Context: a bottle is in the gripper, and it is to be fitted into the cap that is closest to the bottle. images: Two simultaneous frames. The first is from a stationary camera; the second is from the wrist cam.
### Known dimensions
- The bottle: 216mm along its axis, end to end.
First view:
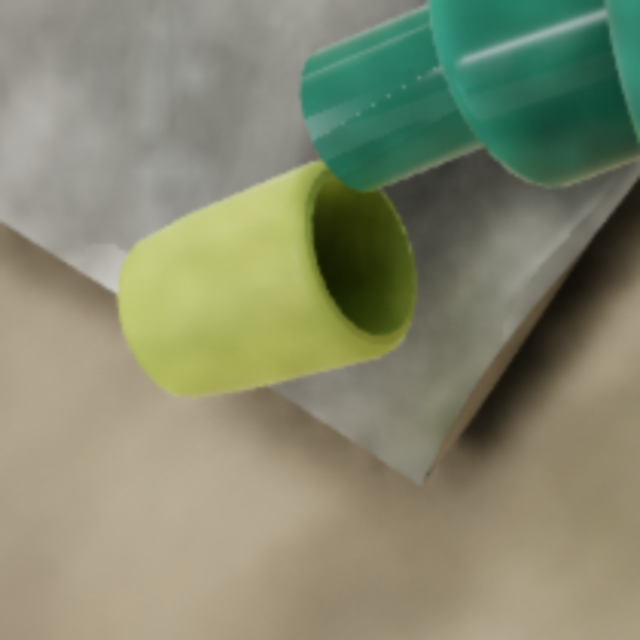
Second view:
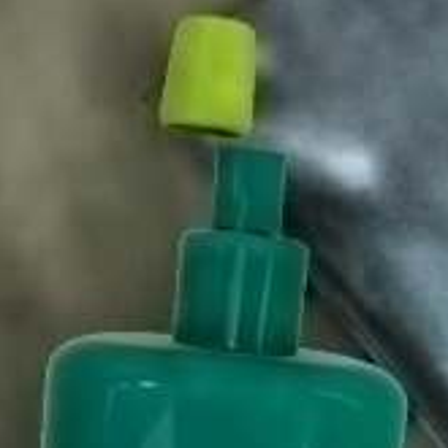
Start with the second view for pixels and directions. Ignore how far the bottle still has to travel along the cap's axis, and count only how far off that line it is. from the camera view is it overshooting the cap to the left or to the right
to the right
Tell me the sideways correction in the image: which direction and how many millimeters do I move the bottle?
Left, 6 mm
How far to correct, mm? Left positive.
6 mm
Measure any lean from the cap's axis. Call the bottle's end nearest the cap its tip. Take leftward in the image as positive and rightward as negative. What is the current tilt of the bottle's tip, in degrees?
3.6°
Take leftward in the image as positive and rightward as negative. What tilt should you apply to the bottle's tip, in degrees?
-3.6°
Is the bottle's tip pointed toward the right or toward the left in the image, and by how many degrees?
Toward the left, 3.6°
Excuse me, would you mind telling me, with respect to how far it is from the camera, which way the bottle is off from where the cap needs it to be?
Too near the camera
